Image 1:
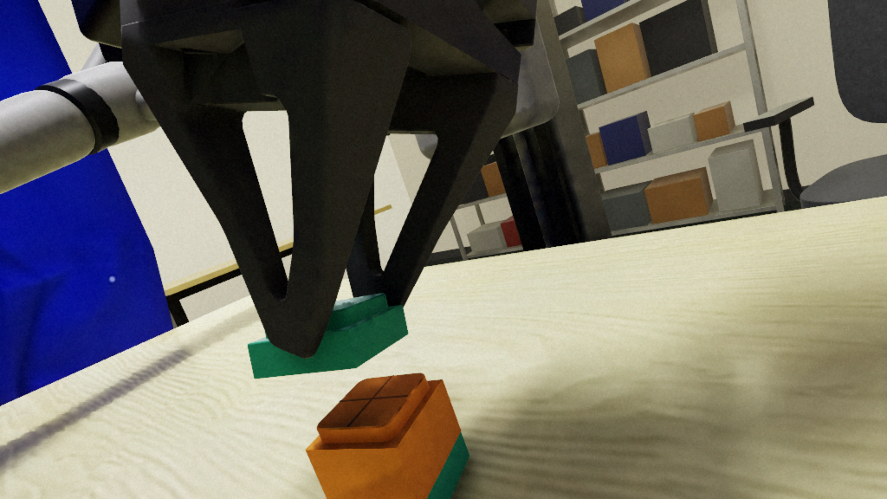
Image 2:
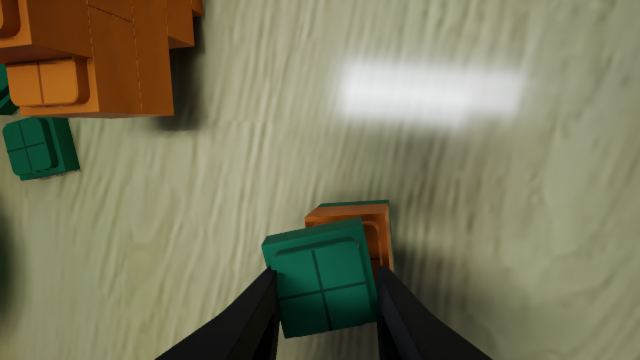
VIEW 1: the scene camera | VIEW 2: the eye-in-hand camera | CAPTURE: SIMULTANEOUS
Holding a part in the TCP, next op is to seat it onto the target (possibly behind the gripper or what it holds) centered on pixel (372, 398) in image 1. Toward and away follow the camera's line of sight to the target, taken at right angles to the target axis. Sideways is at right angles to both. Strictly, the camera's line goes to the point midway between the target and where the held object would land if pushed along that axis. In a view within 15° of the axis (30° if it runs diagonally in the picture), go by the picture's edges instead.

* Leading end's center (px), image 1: x=337, y=354
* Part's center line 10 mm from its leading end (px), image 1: x=330, y=320
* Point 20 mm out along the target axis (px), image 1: x=348, y=339
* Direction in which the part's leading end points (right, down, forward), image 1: [0.20, 0.98, 0.01]
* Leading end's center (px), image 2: x=323, y=271
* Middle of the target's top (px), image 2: x=345, y=259
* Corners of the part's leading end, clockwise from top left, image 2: x=266, y=235, x=360, y=216, x=379, y=306, x=288, y=323
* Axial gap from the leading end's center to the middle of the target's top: 17.5 mm
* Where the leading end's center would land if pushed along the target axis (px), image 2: x=333, y=254
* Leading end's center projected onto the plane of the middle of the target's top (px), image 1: x=358, y=407

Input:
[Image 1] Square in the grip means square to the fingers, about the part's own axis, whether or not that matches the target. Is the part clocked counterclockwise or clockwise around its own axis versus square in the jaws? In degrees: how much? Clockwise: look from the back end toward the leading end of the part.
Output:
Counterclockwise, 12 degrees

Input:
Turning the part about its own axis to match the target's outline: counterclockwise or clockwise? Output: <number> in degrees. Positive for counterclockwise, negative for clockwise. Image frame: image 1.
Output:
-6

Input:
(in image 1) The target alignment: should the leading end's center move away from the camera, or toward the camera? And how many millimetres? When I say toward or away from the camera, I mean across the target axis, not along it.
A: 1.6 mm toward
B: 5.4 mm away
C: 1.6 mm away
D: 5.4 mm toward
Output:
C

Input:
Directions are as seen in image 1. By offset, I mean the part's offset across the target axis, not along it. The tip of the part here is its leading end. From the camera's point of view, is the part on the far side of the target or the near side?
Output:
The near side

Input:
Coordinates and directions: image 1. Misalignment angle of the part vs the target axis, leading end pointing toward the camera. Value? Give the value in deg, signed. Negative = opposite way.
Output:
7

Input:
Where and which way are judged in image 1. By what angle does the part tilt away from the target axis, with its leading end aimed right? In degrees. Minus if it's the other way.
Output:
-10

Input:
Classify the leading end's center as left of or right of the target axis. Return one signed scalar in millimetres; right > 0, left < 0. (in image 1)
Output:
-4.5

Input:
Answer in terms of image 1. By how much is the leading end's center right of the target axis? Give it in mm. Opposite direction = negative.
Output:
-4.5
